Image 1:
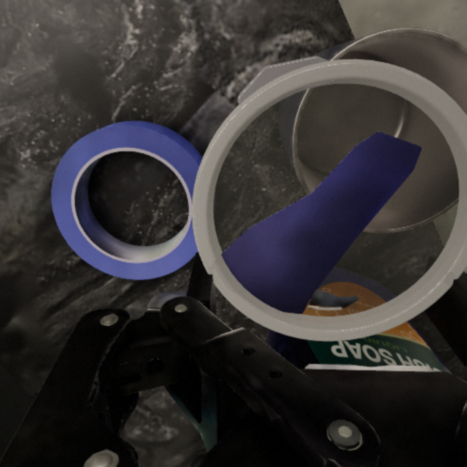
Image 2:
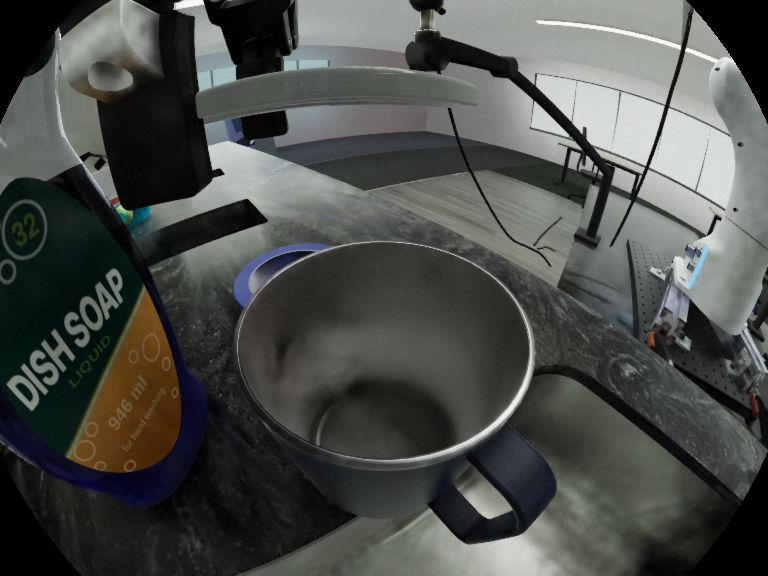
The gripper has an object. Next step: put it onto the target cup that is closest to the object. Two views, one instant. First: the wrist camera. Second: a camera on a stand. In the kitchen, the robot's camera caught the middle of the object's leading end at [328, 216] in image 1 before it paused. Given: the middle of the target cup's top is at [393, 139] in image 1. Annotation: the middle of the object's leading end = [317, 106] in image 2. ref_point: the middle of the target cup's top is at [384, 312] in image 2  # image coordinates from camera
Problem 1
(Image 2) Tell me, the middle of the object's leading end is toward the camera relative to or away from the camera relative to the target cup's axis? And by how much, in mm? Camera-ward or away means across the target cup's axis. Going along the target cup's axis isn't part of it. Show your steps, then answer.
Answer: Image 2: leading end at [317, 106], target cup at [384, 312]
Image 1: leading end at [328, 216], target cup at [393, 139]
Let g be the gap along the axis, d the offset away from image 2's camera, and s the offset to the right in image 2
s ≈ -16.9 mm
In image 2 it looks 63.2 mm out along the axis: 0.75 g + 0.66 d + 0.09 s = 63.2
In image 1 it looks -6.0 mm out along the axis: 0.35 g - 0.86 d - 0.38 s = -6.0
Solving: g = 54.2 mm, d = 36.5 mm
So: 36.5 mm away
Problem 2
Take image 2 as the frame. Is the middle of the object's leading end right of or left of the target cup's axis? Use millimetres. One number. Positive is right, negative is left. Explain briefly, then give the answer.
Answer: Leading end at [317, 106], target cup at [384, 312]
Gap along the axis ≈ 54.2 mm
Pushed straight on, it lands at [328, 251]
Its miss has a component of 50.5 px left
Scale that way ≈ 2.99 px/mm
Offset = 50.5 / 2.99 = 16.9 mm
So: -16.9
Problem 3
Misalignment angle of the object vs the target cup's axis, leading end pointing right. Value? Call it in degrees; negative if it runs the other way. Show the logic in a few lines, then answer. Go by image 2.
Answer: Leading end at [317, 106]
10 mm back along its center line: [316, 76]
If it were straight, that would be at [316, 76]
The difference has a component of 0.3 px right
At about 3.21 px/mm, that's 0.3 / 3.21 = 0.1 mm
Its tail end leans asin(0.1 / 10) = 1° that way, so its leading end points left
So: -1
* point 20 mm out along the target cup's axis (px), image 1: [410, 147]
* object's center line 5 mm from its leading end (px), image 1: [330, 220]
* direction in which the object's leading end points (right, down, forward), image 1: [0.03, -0.36, 0.93]
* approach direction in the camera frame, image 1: [0.03, -0.36, 0.93]
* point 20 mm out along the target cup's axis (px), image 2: [385, 250]
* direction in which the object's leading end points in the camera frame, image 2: [-0.01, 0.80, 0.60]
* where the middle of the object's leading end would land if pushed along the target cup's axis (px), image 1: [306, 176]
